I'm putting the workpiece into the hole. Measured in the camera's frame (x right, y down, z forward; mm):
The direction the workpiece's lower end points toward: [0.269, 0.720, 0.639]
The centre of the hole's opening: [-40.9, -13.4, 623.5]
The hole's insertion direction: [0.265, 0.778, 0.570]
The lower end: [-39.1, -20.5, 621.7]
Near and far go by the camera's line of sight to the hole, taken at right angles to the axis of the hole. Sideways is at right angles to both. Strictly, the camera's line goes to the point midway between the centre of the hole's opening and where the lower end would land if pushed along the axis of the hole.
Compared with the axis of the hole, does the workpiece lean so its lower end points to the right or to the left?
right

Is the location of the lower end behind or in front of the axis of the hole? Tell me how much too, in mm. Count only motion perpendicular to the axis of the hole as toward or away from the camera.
behind, 1.8 mm

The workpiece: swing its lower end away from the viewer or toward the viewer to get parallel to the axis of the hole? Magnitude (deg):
toward, 5°

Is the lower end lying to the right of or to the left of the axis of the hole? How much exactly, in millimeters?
right, 4.1 mm
